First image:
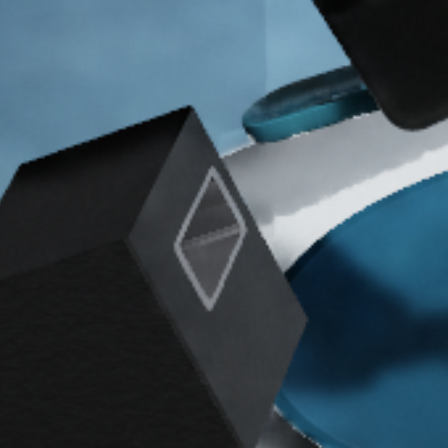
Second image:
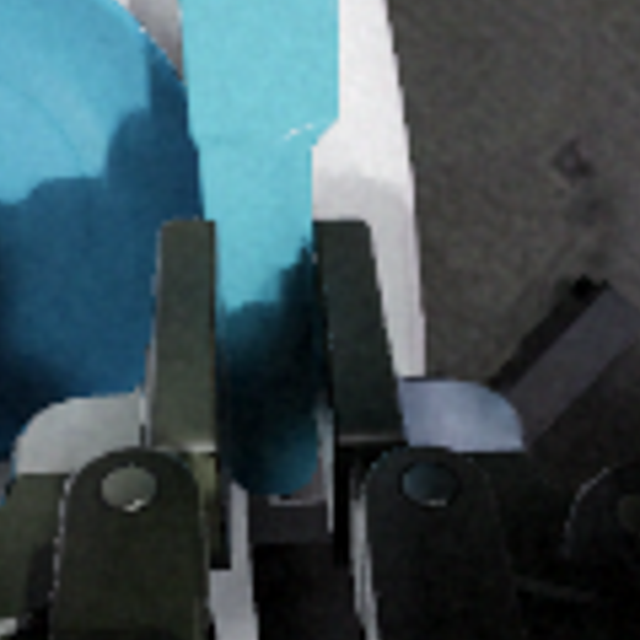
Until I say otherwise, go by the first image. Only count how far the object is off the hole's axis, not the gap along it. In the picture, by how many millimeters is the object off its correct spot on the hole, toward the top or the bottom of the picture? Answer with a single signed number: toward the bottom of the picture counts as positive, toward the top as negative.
-12.6 mm
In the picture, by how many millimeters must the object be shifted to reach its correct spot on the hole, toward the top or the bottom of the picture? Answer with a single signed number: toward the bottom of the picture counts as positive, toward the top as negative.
+12.6 mm
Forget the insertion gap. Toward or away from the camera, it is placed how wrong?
Too far away from the camera
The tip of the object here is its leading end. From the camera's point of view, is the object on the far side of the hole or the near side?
The far side
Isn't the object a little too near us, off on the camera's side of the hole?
No
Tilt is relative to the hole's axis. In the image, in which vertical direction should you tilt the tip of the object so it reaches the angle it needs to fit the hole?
Down
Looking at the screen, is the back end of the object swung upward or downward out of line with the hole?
downward
